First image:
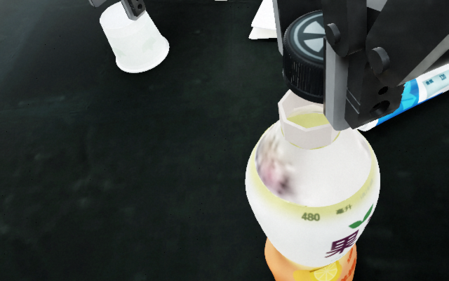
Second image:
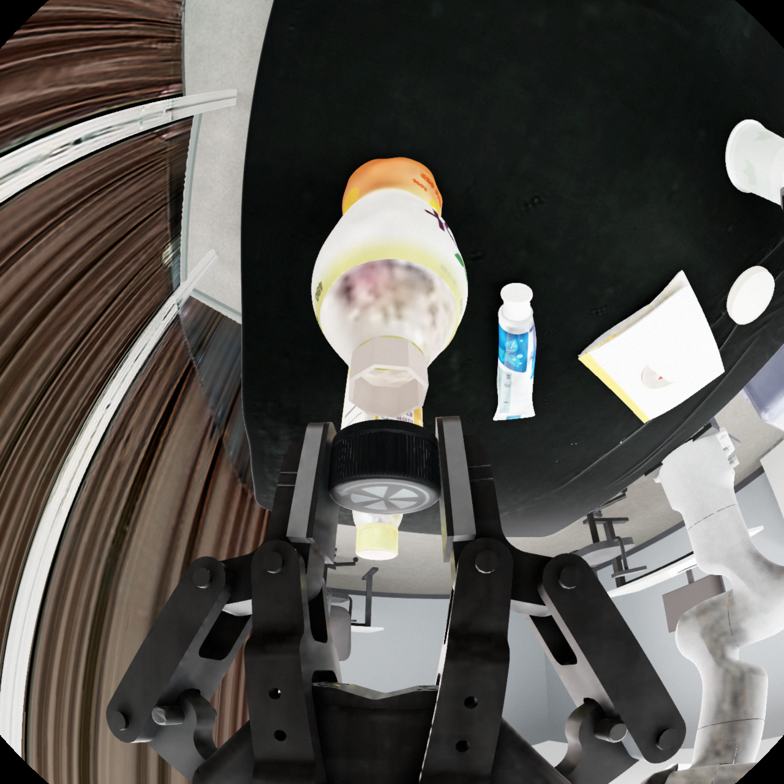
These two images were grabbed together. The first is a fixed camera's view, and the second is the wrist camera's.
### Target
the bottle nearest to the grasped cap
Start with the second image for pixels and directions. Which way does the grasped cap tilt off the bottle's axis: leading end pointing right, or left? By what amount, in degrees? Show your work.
Leading end at [385, 447]
10 mm back along its center line: [384, 478]
If it were straight, that would be at [384, 477]
The difference has a component of 0.2 px right
At about 3.56 px/mm, that's 0.2 / 3.56 = 0.1 mm
Its rear end leans asin(0.1 / 10) = 1° that way, so its leading end points left
Final answer: 1° left
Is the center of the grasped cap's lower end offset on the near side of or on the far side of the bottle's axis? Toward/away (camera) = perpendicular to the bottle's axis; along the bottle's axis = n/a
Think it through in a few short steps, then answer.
The second image: leading end at [385, 447], bottle at [387, 393]
The first image: leading end at [326, 72], bottle at [310, 105]
Let g be the gap along the axis, d the offset away from the second image's camera, and s the offset to the right in the second image
s ≈ -0.2 mm
In the second image it looks 16.1 mm out along the axis: 0.75 g + 0.66 d = 16.1
In the first image it looks 5.8 mm across the axis (right is positive): 0.94 d - 0.34 s = 5.8
Solving: g = 16.1 mm, d = 6.1 mm
Final answer: far side
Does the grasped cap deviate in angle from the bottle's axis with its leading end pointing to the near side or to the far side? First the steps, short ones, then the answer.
If it were straight, the grasped cap would be seen about 57° from end-on
It's seen about 62° from end-on
Its rear end leans 62 - 57 = 5° to the far side, so its leading end points to the near side
Final answer: near side
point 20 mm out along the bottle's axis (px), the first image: [310, 68]
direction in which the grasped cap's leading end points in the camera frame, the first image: [0.12, 0.59, 0.80]
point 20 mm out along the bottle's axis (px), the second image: [386, 447]
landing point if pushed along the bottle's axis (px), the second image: [386, 405]
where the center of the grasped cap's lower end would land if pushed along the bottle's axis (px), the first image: [325, 101]
